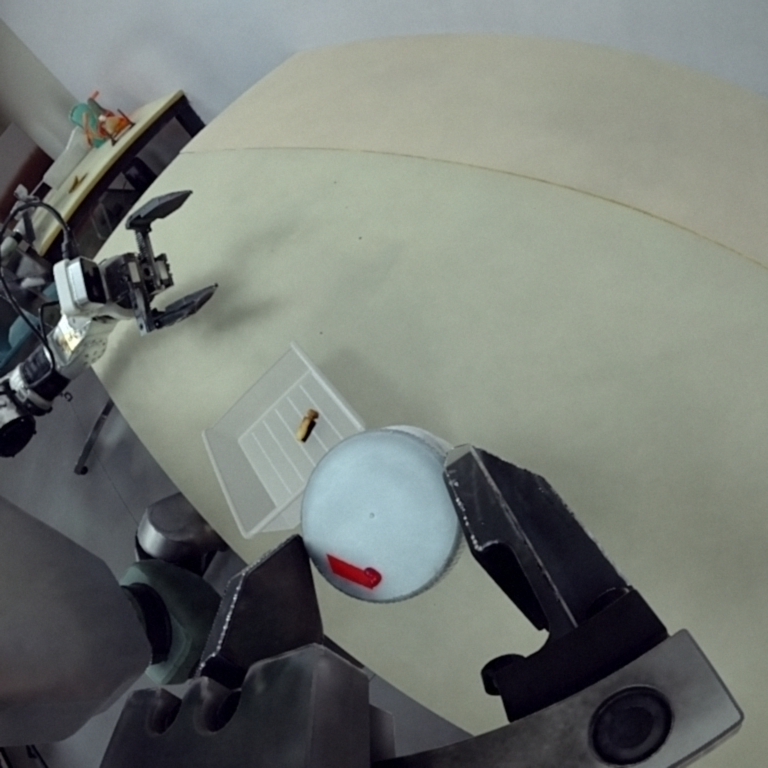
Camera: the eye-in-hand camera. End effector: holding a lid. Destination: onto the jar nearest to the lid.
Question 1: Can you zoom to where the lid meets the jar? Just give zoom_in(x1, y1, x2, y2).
zoom_in(190, 330, 550, 690)
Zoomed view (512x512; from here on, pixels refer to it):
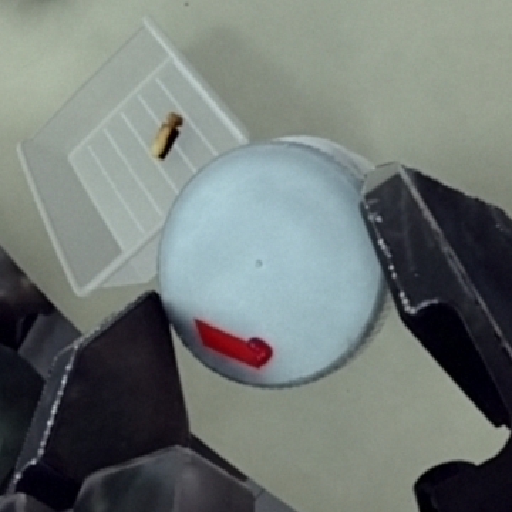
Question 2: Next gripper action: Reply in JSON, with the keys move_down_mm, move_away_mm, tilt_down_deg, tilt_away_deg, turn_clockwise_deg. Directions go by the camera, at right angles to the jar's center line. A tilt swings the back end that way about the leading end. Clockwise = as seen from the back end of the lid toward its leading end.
{"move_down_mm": -9.6, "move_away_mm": 6.0, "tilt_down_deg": -3, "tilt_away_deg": -5, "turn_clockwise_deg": 0}
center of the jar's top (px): [289, 223]
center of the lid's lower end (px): [278, 264]
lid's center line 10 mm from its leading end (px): [257, 263]
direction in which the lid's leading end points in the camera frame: [0.41, 0.32, 0.86]
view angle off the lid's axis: 24°
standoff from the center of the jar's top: 17.0 mm
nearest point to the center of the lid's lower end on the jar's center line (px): [265, 214]
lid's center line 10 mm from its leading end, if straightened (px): [262, 262]
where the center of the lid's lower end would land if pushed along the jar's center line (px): [301, 268]
